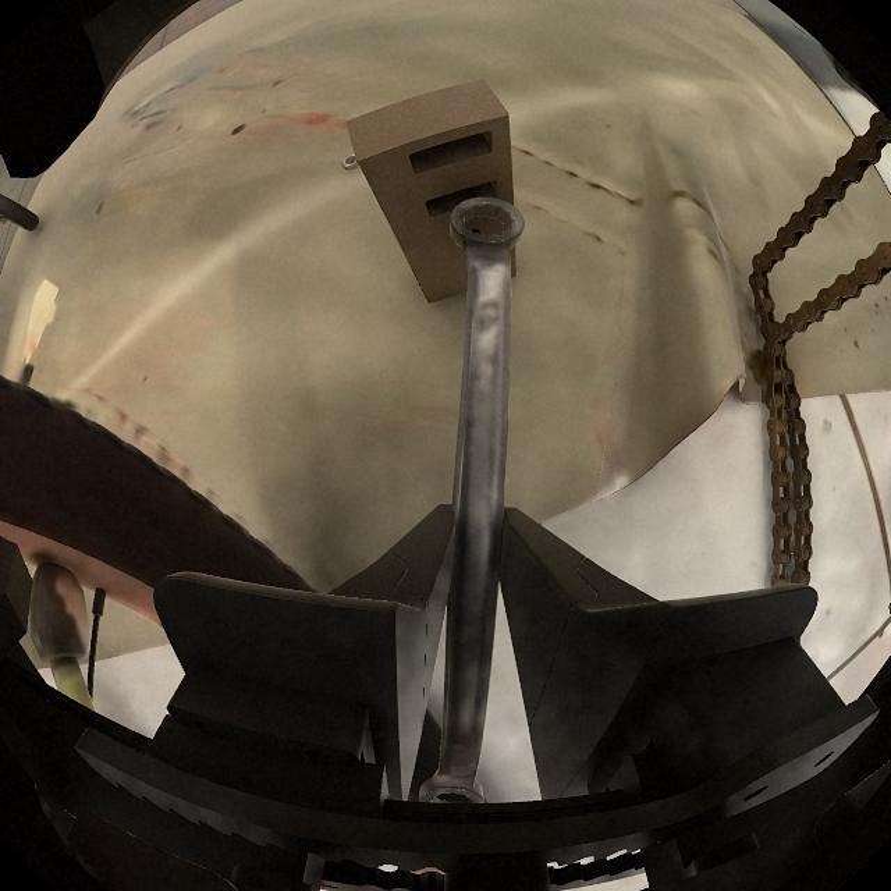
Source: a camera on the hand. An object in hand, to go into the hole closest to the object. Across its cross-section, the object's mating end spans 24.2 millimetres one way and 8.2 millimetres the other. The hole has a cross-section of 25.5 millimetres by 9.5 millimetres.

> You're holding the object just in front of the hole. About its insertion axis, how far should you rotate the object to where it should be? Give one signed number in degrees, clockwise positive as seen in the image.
-8°

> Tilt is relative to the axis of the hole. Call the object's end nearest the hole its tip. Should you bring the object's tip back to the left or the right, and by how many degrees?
The left, 20°

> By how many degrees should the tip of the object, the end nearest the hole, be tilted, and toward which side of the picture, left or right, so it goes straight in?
20° to the left

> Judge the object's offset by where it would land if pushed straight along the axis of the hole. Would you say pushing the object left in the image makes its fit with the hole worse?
No

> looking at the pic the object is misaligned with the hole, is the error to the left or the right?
to the right

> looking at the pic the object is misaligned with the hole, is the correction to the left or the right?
to the left
